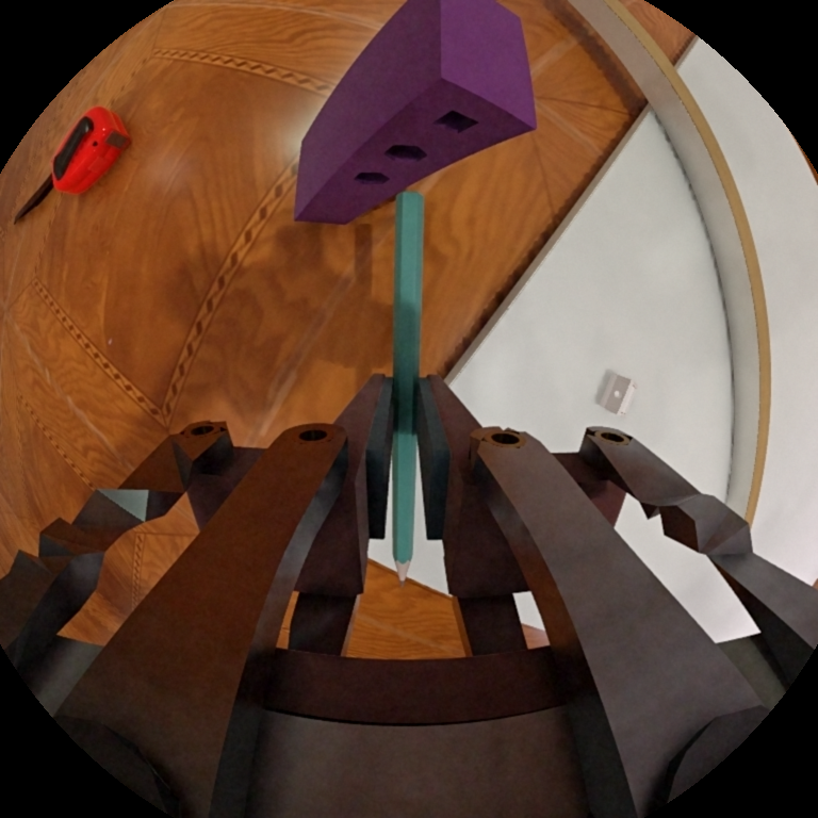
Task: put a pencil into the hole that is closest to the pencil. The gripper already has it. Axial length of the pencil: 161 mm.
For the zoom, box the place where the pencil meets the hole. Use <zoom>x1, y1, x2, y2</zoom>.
<zoom>330, 100, 530, 300</zoom>
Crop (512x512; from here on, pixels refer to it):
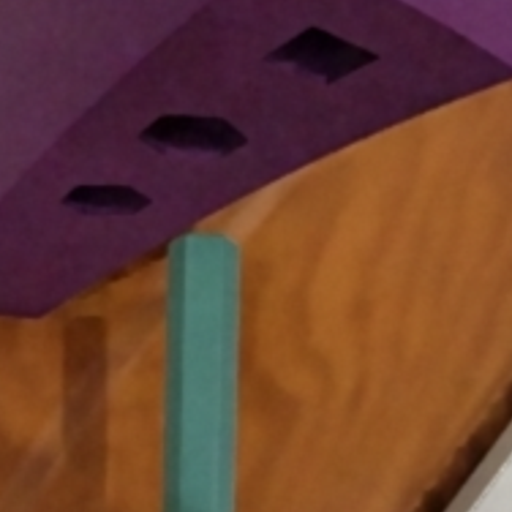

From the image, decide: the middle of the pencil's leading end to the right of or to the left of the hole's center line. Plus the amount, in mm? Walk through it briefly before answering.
Leading end at (204, 242), hole at (192, 137)
Gap along the axis ≈ 12.5 mm
Pushed straight in, it lands at (207, 158)
Its miss has a component of 15.4 px to the right
Scale that way ≈ 8.12 px/mm
Offset = 15.4 / 8.12 = 1.9 mm
Answer: 1.9 mm right

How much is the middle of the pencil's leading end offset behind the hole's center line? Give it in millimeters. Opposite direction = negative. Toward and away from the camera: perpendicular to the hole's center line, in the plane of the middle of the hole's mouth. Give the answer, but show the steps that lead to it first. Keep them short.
Leading end at (204, 242), hole at (192, 137)
Gap along the axis ≈ 12.5 mm
Pushed straight in, it lands at (207, 158)
Its miss has a component of 20.2 px away from the viewer
Scale that way ≈ 3.4 px/mm
Offset = 20.2 / 3.4 = 5.9 mm
Answer: 5.9

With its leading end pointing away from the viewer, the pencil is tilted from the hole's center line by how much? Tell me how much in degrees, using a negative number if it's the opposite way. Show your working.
If it were straight, the pencil would be seen about 69° from end-on
It's seen about 71° from end-on
Its tail end leans 71 - 69 = 2° away from the viewer, so its leading end points toward the viewer
Answer: -2
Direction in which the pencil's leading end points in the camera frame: [0.02, -0.95, -0.32]
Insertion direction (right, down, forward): [0.03, -0.96, -0.29]
